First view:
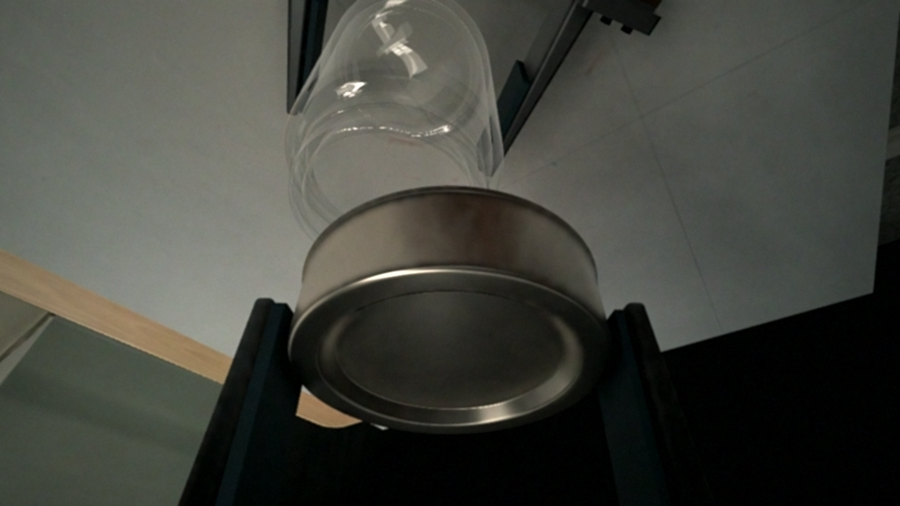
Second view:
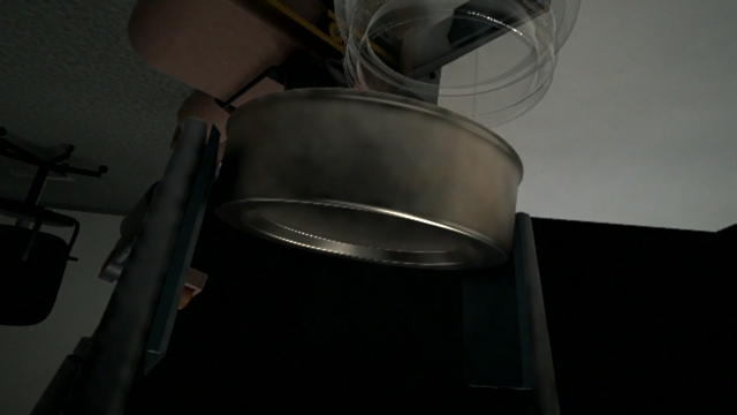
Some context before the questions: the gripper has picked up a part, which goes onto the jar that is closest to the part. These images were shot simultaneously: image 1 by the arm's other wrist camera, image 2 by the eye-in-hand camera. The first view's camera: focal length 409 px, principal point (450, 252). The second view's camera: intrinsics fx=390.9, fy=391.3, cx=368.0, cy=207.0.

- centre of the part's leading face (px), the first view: (449, 301)
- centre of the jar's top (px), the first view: (389, 212)
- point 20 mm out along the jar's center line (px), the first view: (381, 260)
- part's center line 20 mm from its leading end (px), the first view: (449, 371)
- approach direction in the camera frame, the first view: [0.00, -0.72, 0.69]
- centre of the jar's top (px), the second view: (442, 86)
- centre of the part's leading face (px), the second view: (372, 166)
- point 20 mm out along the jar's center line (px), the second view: (435, 146)
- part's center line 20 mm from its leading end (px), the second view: (359, 241)
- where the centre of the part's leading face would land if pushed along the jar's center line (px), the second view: (389, 61)
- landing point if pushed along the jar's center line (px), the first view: (449, 217)

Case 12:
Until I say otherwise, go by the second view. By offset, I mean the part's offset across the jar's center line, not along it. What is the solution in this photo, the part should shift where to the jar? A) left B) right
B

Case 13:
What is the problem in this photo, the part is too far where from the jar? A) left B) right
A

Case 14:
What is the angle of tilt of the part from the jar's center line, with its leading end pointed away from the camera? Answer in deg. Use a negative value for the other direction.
-1

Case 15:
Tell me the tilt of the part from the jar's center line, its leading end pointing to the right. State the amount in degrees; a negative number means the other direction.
0

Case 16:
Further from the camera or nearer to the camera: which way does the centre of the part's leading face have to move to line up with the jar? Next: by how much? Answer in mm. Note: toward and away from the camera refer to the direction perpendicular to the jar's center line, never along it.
further, 9 mm

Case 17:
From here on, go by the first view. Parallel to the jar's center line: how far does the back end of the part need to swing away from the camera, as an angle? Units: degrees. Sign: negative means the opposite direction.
1

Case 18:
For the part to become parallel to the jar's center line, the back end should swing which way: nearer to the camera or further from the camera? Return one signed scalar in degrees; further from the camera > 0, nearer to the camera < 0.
1
